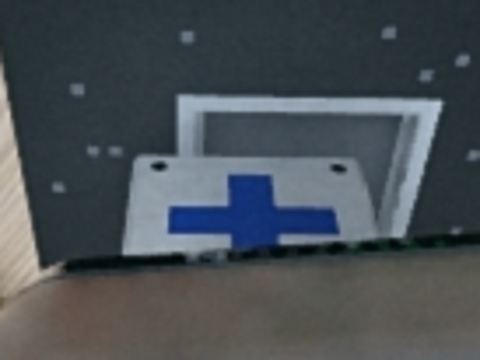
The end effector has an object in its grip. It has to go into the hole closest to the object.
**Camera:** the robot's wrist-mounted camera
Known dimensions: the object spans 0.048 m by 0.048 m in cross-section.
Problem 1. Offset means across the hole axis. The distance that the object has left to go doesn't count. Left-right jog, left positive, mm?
-13.8 mm

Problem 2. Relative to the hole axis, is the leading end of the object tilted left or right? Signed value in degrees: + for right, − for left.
0.3

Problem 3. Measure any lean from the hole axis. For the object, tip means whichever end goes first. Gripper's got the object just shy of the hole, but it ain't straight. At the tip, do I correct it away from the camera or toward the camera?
Toward

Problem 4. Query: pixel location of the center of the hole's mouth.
(297, 198)

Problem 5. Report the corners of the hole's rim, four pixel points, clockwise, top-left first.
(196, 111), (420, 115), (380, 269), (193, 269)

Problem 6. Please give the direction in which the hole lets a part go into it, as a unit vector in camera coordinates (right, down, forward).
[-0.05, -0.74, 0.67]

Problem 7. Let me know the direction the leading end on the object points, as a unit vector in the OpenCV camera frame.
[-0.04, -0.66, 0.75]

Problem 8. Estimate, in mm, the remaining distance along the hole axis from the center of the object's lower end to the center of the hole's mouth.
14.5 mm

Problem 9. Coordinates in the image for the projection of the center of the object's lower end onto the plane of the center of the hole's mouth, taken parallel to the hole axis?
(240, 201)
